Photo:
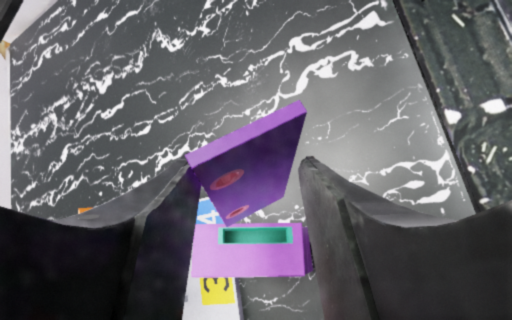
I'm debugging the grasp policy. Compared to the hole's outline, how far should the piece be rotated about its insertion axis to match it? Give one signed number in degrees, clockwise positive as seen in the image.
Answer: 28°

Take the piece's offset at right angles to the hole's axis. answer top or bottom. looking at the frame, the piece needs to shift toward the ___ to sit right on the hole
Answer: bottom

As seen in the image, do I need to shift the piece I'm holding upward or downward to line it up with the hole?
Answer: downward

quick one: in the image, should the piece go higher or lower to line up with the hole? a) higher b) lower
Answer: b
